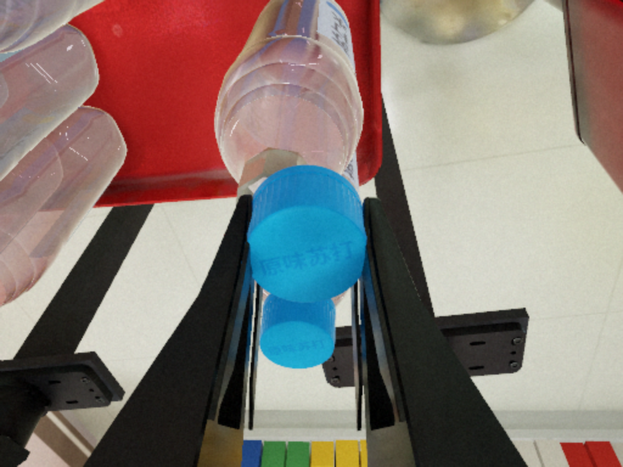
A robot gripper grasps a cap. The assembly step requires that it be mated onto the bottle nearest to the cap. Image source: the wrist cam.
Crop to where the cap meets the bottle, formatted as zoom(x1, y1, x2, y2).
zoom(160, 50, 440, 330)
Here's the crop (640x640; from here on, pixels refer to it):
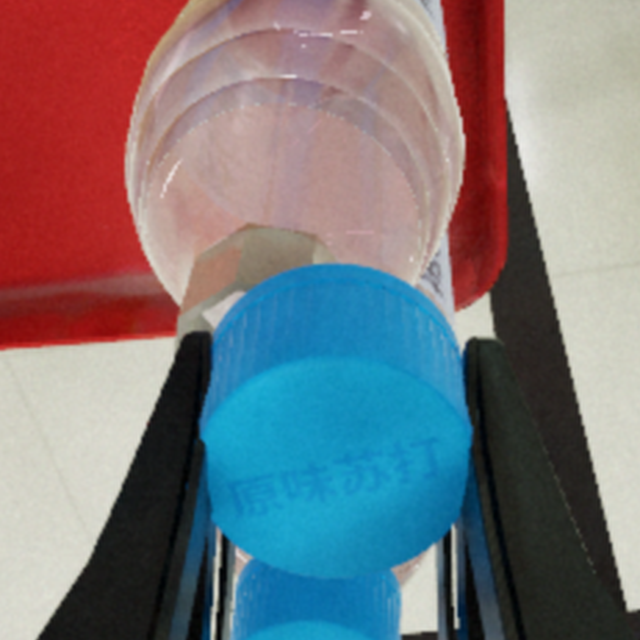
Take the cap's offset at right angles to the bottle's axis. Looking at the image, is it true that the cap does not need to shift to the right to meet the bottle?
Yes
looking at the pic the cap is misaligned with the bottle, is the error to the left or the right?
to the right
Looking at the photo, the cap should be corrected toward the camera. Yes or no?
No
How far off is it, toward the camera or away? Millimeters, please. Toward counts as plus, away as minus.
+9.1 mm
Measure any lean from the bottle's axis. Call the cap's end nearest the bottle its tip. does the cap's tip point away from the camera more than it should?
yes
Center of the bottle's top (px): (261, 361)
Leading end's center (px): (333, 380)
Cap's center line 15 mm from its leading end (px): (335, 454)
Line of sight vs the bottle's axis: 35.3°
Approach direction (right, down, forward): [0.03, -0.61, 0.79]
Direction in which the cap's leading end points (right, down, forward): [-0.02, -0.57, 0.82]
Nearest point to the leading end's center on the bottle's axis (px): (250, 429)
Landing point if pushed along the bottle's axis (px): (338, 314)
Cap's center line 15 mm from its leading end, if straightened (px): (328, 460)
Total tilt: 4.5°
